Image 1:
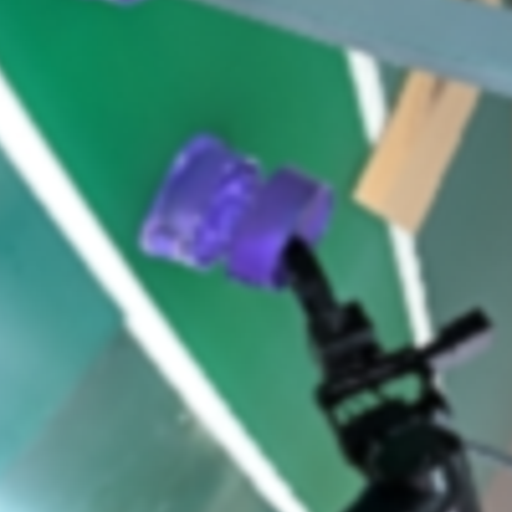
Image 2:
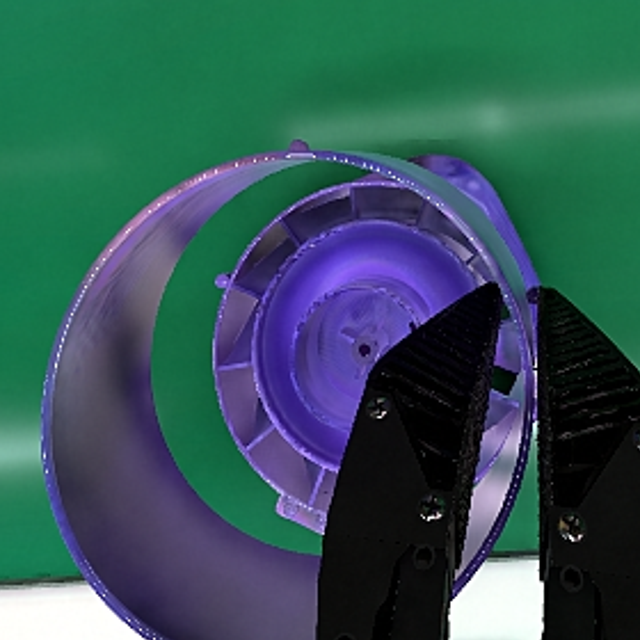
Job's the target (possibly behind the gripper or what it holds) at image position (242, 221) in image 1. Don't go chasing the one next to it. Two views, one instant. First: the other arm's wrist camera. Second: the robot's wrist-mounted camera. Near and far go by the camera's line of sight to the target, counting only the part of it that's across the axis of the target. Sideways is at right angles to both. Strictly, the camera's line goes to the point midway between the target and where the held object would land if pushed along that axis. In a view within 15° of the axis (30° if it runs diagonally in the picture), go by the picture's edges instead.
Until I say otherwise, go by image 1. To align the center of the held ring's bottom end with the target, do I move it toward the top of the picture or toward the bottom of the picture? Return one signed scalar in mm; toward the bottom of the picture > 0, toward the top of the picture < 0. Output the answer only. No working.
8
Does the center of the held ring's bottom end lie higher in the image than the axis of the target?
Yes
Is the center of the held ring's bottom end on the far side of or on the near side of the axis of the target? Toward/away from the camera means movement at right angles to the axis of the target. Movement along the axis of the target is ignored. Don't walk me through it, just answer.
Far side
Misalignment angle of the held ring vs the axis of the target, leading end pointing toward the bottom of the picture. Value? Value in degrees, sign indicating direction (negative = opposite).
-1.1
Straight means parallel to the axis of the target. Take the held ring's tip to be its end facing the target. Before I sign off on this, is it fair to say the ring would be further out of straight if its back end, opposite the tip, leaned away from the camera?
Yes
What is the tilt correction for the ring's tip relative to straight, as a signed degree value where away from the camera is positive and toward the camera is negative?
+3.8°
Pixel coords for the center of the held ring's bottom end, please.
(261, 220)
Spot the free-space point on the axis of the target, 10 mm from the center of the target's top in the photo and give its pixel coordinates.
(251, 224)
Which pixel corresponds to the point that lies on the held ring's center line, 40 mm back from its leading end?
(296, 235)
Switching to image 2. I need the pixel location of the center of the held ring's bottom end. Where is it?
(339, 344)
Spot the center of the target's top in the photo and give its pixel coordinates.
(357, 356)
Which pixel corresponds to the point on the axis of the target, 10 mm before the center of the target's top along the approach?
(348, 365)
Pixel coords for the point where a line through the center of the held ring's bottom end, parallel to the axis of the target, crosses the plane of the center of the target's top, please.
(354, 332)
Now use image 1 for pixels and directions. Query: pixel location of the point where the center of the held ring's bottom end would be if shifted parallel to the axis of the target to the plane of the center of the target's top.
(246, 214)
